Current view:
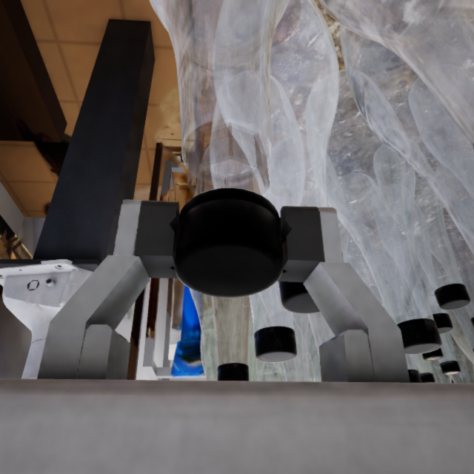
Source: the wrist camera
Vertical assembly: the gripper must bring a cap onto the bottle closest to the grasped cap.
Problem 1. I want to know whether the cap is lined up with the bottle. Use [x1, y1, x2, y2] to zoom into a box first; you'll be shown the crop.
[130, 100, 330, 300]
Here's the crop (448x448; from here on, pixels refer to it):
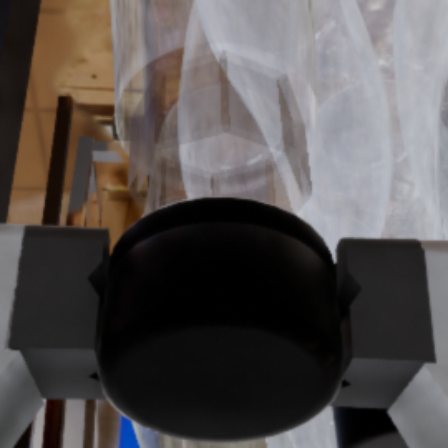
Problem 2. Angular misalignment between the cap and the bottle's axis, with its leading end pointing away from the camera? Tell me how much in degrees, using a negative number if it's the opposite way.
4
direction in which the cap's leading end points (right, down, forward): [-0.01, -0.79, 0.62]
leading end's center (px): (221, 276)
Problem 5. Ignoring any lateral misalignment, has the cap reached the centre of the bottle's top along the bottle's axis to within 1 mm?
no
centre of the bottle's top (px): (220, 192)
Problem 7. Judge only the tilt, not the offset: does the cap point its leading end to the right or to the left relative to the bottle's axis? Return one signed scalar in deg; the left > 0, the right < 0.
-2
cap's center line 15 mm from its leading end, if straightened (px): (224, 374)
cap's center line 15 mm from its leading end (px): (221, 370)
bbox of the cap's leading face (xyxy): [108, 194, 333, 341]
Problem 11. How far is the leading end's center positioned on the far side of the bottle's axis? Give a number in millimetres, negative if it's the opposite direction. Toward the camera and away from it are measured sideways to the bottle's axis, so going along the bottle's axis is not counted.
6.1
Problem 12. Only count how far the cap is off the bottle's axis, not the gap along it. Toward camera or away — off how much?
6.1 mm away from the camera.
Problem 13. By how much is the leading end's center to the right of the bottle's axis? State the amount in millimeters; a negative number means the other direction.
-0.3
